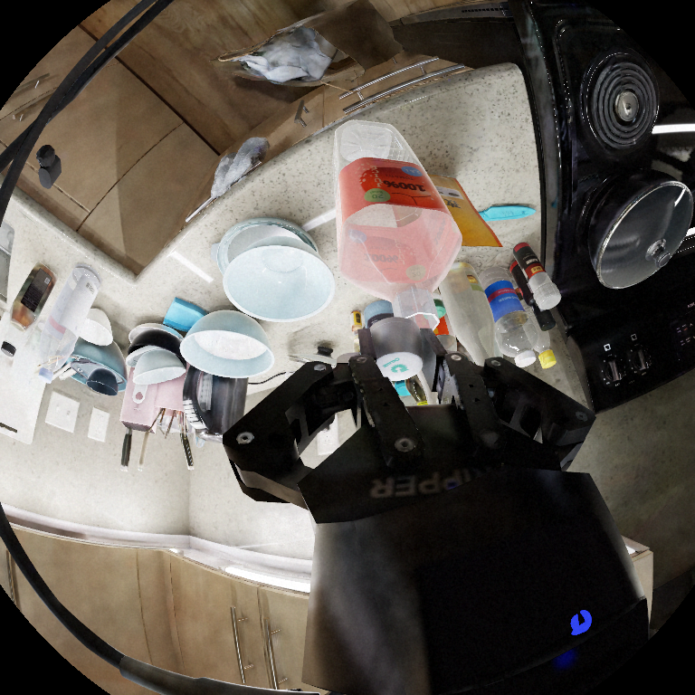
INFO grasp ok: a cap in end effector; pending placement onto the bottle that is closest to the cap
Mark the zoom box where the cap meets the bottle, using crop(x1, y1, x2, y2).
crop(310, 270, 480, 440)
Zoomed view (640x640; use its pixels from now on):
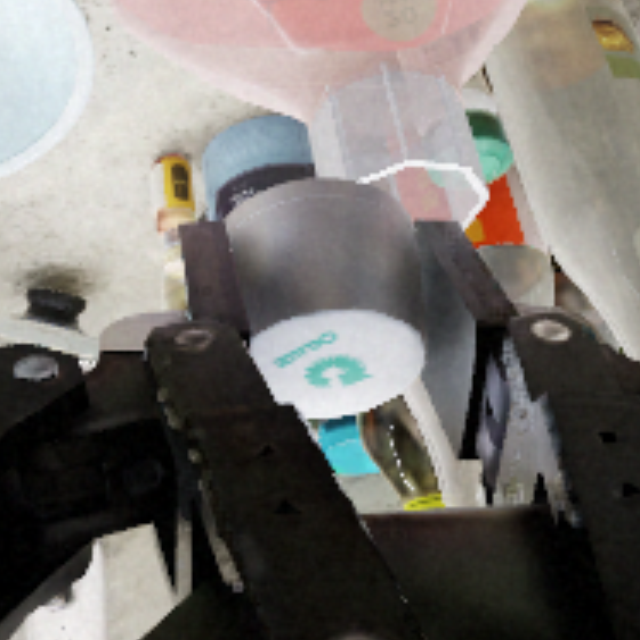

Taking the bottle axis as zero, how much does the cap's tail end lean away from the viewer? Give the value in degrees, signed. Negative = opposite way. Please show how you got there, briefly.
If it were straight, the cap would be seen about 59° from end-on
It's seen about 51° from end-on
Its tail end leans 59 - 51 = 8° toward the viewer, so its leading end points away from the viewer
So: -8
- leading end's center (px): (313, 247)
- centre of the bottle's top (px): (408, 209)
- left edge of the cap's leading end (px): (212, 266)
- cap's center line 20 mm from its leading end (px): (327, 350)
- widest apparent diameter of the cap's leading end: 205 px
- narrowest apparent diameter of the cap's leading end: 130 px
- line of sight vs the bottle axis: 58 deg
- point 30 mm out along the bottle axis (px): (444, 374)
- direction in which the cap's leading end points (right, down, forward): [-0.01, -0.79, 0.61]
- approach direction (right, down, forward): [-0.06, -0.86, 0.50]
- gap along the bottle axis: 5.3 mm
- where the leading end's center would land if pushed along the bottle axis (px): (308, 219)
